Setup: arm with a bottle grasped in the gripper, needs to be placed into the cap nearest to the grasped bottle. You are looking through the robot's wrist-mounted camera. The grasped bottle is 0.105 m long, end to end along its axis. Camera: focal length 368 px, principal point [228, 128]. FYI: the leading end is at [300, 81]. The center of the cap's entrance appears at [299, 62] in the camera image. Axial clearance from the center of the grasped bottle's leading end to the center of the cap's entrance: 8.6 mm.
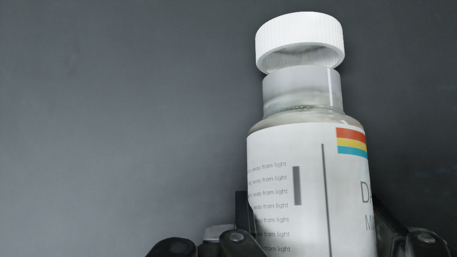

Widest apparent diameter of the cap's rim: 78 px
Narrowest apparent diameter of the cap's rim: 31 px
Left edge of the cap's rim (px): [261, 65]
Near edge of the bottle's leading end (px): [299, 65]
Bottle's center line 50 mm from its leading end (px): [307, 191]
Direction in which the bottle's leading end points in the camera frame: [-0.01, -0.96, 0.26]
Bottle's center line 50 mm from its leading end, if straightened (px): [307, 191]
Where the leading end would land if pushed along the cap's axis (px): [299, 63]
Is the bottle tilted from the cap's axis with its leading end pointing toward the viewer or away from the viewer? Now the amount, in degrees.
Away, 1 degree
